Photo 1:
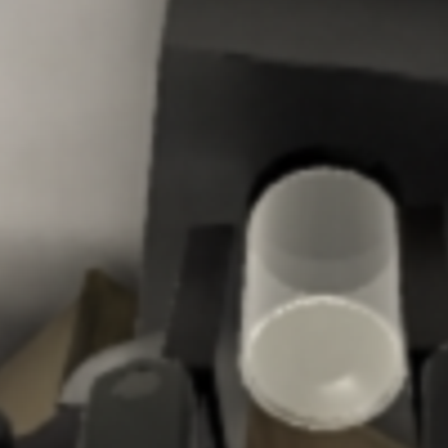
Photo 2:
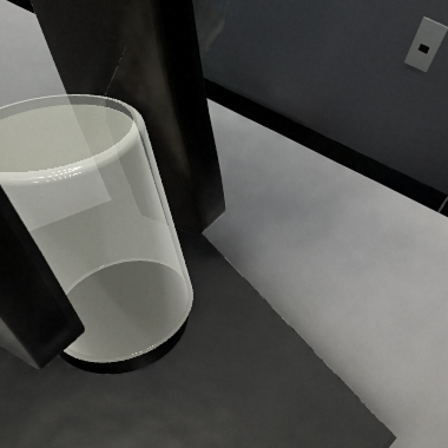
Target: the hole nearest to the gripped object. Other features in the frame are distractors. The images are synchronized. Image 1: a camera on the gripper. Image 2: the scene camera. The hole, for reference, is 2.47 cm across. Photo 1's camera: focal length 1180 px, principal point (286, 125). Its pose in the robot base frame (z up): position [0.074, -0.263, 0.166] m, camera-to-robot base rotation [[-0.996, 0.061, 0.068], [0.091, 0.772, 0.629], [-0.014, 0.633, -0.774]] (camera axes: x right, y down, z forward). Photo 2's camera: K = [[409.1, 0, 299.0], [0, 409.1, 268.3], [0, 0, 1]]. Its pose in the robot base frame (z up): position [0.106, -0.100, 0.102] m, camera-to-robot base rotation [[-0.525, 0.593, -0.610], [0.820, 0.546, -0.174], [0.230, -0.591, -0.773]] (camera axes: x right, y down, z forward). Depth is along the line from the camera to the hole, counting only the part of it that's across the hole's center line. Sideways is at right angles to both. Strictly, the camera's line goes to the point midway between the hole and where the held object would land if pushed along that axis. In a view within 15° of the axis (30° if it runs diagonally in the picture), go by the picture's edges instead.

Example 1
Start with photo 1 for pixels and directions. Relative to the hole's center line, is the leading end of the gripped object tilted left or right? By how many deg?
Right, 1°
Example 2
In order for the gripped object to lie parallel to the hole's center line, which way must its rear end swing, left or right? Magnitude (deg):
Right, 1°
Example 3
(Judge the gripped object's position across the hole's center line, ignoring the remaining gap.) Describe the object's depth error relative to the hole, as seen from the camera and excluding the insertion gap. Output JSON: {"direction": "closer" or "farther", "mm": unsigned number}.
{"direction": "farther", "mm": 2}
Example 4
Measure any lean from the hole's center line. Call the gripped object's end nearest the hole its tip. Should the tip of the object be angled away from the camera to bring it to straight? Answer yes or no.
no
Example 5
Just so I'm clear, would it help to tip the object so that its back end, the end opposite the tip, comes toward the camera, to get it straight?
No
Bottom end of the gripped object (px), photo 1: (325, 235)
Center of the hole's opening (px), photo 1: (325, 205)
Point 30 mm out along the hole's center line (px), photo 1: (328, 355)
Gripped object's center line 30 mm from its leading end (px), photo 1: (323, 352)
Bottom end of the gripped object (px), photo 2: (124, 304)
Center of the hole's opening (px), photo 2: (121, 311)
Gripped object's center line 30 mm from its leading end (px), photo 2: (58, 152)
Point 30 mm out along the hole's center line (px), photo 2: (96, 194)
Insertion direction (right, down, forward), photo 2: [-0.23, 0.59, 0.77]
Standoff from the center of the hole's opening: 5 mm
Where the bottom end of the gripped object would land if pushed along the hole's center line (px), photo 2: (127, 318)
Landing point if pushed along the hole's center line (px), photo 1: (324, 214)
